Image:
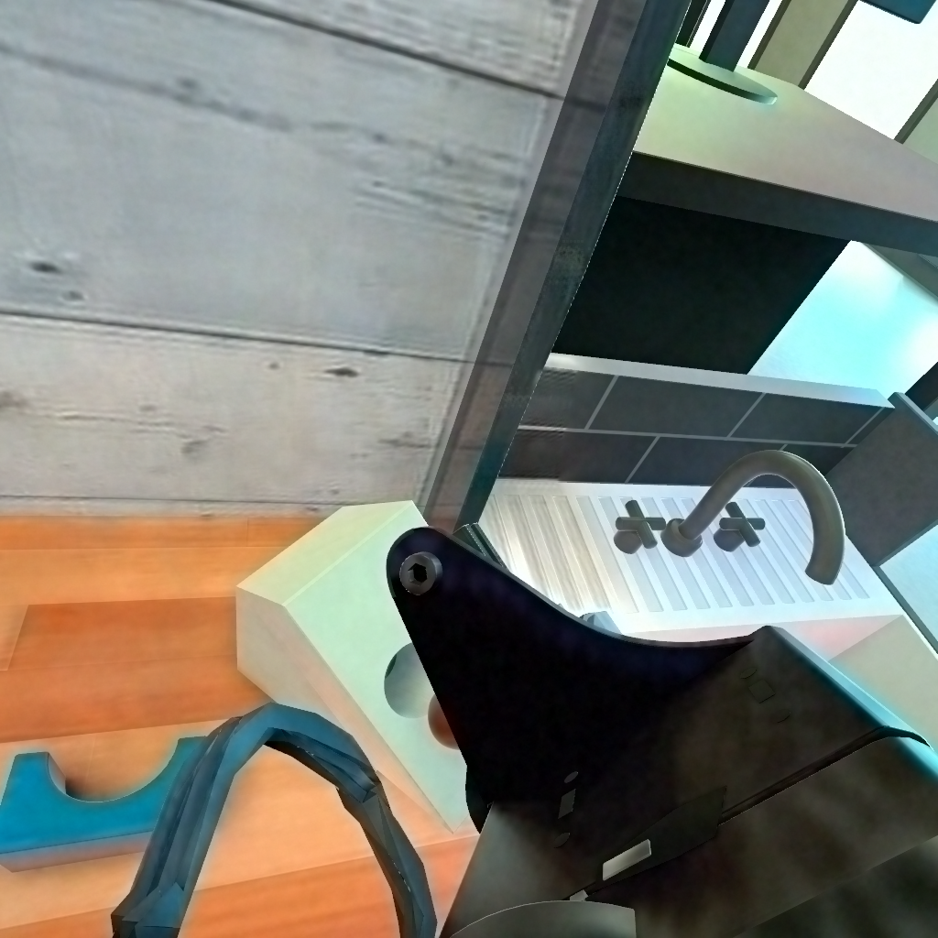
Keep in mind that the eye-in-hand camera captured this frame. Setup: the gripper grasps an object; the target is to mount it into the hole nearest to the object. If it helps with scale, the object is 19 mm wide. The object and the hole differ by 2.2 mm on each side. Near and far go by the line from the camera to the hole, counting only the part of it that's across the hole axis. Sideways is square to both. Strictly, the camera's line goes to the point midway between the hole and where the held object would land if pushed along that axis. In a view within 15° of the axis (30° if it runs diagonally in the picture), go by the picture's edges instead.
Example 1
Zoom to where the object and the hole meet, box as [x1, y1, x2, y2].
[310, 610, 540, 840]
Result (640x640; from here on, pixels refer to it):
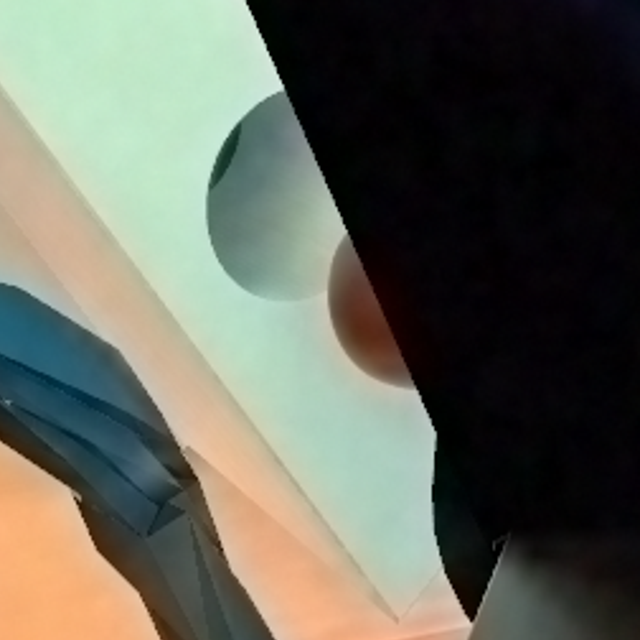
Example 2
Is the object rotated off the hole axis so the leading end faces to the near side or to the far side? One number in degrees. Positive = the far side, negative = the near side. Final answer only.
-6
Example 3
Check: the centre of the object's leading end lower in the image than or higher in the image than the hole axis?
lower
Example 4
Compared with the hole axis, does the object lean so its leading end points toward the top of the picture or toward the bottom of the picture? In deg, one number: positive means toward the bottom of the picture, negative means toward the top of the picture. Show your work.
Leading end at (375, 296)
10 mm back along its center line: (444, 286)
If it were straight, that would be at (426, 323)
The difference has a component of 41.0 px toward the top of the picture
At about 10.55 px/mm, that's 41.0 / 10.55 = 3.9 mm
Its rear end leans asin(3.9 / 10) = 23° that way, so its leading end points toward the bottom of the picture
So: +23
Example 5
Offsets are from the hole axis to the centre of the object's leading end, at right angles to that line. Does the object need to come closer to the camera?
Yes.
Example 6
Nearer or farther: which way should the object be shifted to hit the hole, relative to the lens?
Nearer
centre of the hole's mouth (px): (301, 192)
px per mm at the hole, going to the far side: 7.6
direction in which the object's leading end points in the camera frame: [-0.73, 0.36, 0.59]
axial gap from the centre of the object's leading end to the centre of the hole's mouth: 13.1 mm
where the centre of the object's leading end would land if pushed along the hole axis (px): (317, 265)
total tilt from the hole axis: 24°
